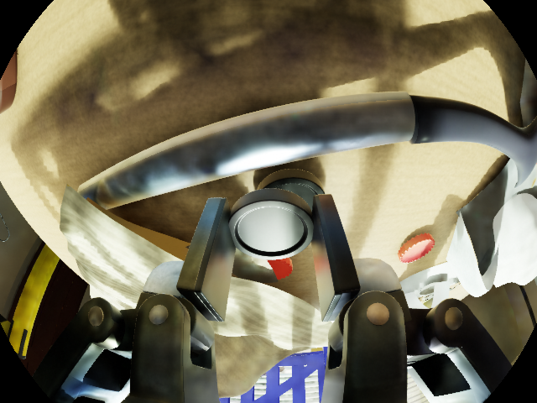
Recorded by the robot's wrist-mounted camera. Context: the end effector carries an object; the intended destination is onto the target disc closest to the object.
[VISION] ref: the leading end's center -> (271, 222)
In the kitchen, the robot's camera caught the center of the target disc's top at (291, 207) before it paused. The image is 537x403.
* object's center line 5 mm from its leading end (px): (270, 231)
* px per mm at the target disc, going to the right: 2.3
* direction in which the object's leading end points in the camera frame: [0.02, -0.62, 0.78]
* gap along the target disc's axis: 1.21 cm
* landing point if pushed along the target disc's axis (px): (271, 200)
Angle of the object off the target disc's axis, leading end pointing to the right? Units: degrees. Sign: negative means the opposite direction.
0
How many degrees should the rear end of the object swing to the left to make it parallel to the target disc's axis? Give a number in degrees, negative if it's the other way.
0
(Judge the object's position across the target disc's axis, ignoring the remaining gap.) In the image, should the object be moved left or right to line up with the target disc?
Right
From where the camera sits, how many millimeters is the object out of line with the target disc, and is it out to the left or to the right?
8.6 mm, to the left
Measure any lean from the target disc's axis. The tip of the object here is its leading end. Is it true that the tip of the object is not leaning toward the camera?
Yes
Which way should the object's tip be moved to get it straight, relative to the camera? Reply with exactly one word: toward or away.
toward
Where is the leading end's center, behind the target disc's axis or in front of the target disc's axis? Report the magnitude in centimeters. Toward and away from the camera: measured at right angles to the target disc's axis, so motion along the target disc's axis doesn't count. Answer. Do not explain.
0.45 cm in front
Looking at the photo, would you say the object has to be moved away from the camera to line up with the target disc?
Yes
